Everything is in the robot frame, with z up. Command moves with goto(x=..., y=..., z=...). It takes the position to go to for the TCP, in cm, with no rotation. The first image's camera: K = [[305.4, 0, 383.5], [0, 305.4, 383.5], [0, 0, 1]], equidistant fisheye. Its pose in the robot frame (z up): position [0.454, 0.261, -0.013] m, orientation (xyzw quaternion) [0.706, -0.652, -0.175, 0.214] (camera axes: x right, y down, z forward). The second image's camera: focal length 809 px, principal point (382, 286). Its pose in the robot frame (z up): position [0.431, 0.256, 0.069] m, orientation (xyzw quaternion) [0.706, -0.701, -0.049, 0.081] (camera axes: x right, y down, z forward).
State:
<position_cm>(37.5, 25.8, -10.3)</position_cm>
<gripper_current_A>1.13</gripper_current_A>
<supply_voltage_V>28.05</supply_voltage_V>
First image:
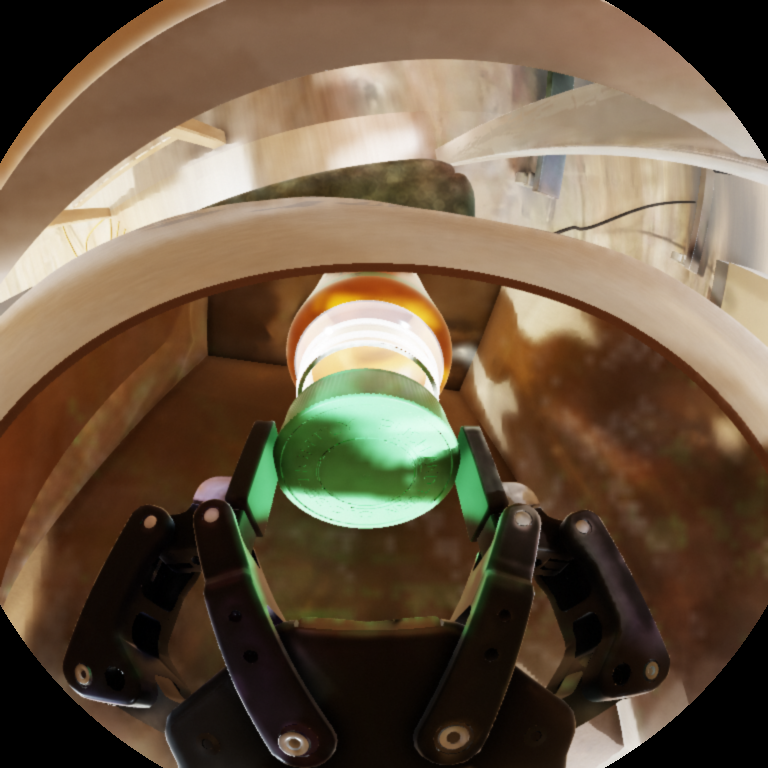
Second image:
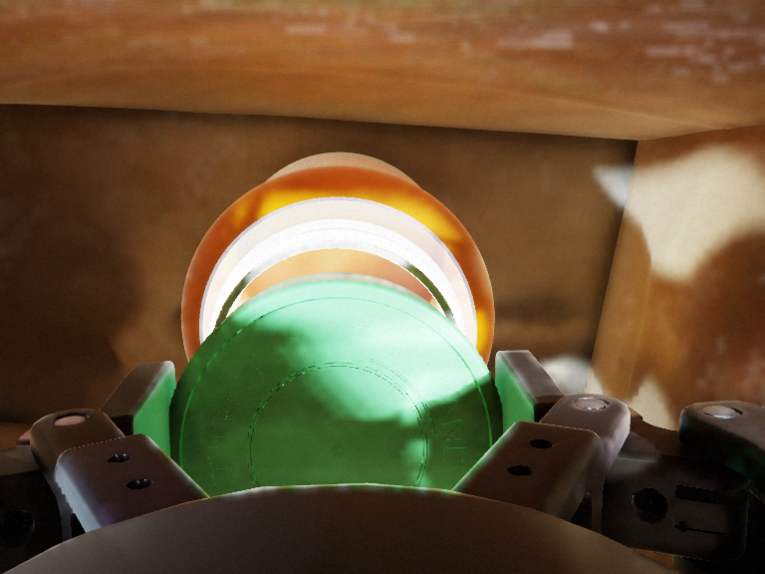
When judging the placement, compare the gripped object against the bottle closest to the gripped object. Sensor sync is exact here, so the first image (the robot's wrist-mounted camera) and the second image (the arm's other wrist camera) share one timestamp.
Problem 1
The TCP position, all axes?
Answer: (37.5, 25.8, -10.3)
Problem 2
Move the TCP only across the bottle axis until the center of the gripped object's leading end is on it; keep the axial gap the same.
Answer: goto(x=38.5, y=25.8, z=-10.3)
